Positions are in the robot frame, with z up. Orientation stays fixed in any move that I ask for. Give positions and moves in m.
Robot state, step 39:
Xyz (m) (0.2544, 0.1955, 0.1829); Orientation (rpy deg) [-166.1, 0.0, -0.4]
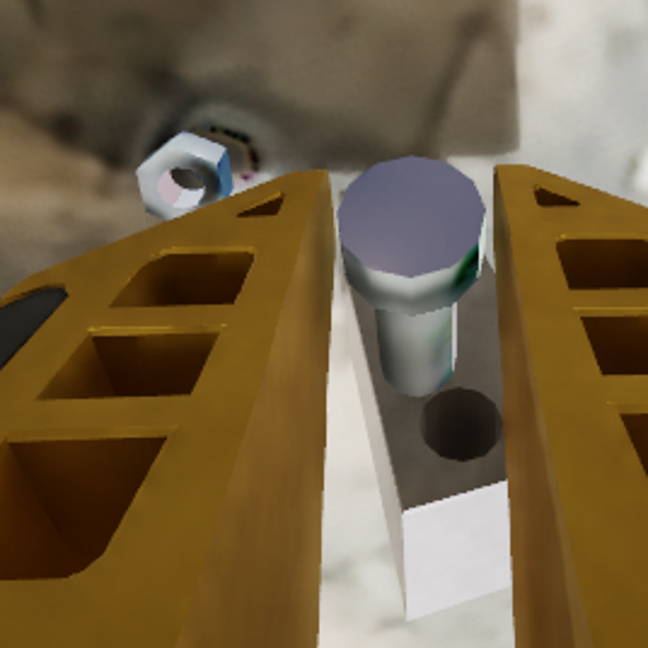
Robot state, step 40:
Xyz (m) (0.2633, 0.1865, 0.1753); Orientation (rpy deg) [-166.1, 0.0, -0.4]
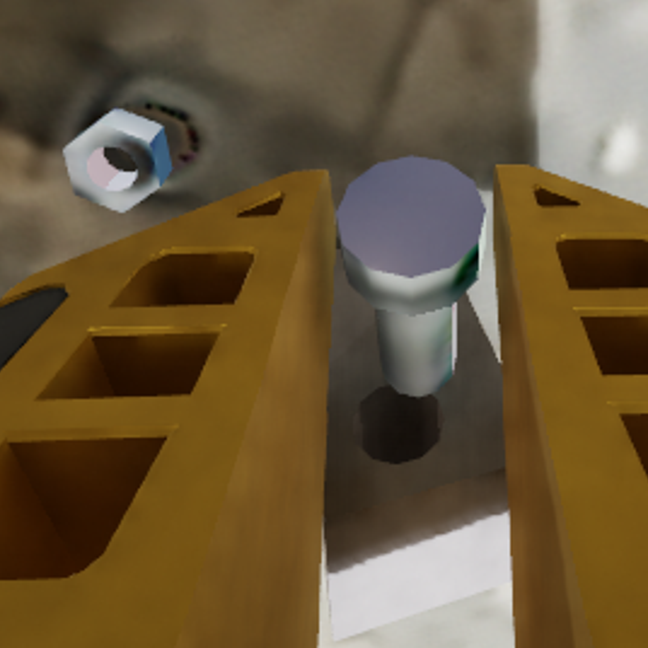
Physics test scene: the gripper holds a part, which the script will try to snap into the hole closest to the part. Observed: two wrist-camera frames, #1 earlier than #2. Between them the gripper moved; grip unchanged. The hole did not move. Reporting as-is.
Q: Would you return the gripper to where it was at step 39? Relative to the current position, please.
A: (-0.0089, 0.0090, 0.0076)
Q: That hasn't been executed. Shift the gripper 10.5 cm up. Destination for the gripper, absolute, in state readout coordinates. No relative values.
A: (0.2633, 0.1865, 0.2803)
